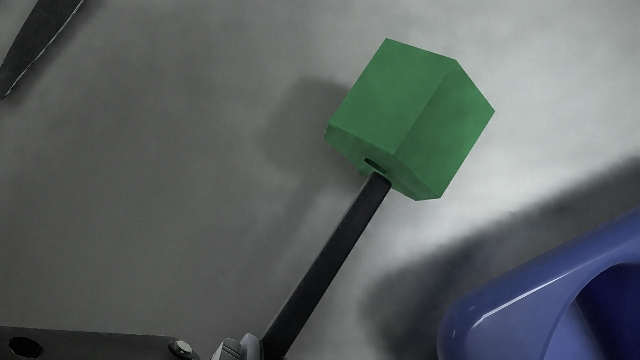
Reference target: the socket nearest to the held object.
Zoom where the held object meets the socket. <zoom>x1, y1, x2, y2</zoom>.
<zoom>310, 120, 440, 250</zoom>
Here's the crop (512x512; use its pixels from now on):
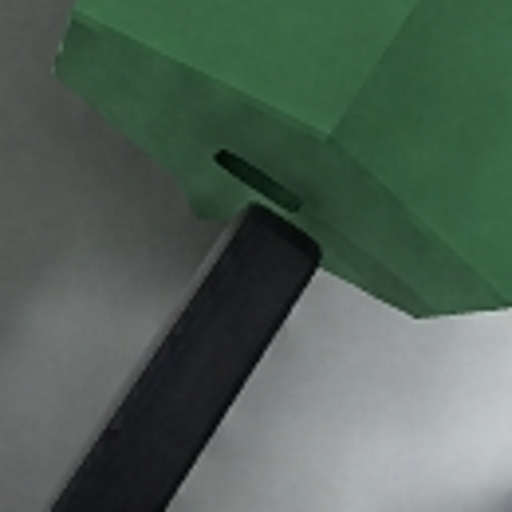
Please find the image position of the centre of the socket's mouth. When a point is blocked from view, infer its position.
[259, 181]
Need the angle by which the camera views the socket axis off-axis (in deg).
78
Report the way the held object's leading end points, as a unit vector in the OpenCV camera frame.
[0.55, -0.83, 0.06]
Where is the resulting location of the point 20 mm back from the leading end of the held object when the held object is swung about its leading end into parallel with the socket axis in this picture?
[177, 391]
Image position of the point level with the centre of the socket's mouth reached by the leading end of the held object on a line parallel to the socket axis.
[300, 203]
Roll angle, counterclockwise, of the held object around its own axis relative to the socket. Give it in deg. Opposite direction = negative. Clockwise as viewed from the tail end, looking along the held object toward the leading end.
-6
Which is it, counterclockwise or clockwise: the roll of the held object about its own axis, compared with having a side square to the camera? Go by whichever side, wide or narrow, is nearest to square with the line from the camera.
clockwise
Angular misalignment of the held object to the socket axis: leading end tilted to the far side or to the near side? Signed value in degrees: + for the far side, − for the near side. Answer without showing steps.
-2
